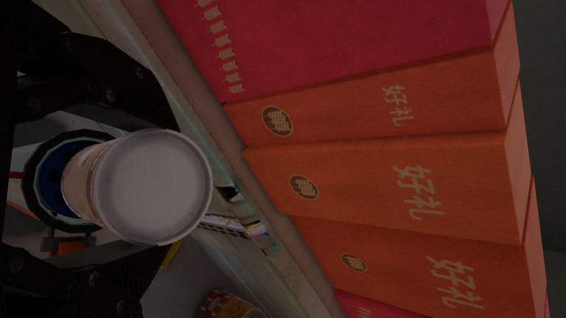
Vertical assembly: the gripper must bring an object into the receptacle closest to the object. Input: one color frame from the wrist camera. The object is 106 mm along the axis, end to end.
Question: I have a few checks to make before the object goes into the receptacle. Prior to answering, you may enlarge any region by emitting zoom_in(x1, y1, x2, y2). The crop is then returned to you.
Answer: zoom_in(0, 30, 270, 300)
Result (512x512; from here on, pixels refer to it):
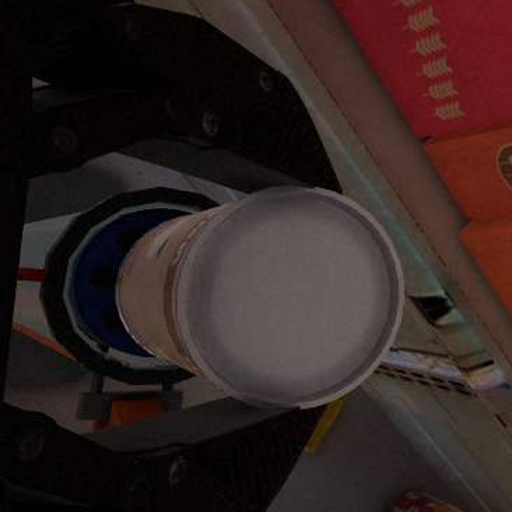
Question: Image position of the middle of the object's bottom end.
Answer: (205, 289)
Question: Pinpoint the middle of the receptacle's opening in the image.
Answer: (167, 285)
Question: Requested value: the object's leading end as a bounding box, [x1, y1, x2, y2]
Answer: [115, 214, 283, 365]
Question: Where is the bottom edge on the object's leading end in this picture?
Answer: (193, 366)
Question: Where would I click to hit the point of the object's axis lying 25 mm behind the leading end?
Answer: (223, 290)
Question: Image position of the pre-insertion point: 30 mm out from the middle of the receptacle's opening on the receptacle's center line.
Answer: (194, 288)
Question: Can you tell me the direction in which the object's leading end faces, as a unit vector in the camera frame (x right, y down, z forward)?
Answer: [-0.66, 0.04, 0.75]
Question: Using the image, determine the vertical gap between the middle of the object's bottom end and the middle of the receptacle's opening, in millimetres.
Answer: 7
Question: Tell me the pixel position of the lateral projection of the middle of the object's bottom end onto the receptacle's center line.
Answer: (173, 286)
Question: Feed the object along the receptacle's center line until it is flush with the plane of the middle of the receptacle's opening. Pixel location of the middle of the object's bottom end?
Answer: (200, 288)
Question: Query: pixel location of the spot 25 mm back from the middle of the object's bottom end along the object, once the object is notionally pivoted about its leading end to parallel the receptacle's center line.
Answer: (230, 291)
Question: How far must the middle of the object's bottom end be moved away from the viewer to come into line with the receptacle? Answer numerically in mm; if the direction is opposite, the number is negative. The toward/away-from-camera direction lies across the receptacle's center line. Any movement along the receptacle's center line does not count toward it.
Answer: -12
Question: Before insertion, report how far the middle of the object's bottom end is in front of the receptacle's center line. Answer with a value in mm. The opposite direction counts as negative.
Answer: -12
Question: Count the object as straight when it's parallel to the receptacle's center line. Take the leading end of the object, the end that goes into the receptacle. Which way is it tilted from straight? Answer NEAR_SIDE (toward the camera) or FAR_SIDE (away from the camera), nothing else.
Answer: FAR_SIDE
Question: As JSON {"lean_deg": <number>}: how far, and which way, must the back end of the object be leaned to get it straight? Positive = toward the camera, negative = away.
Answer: {"lean_deg": -6}
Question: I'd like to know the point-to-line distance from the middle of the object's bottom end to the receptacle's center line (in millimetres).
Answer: 12
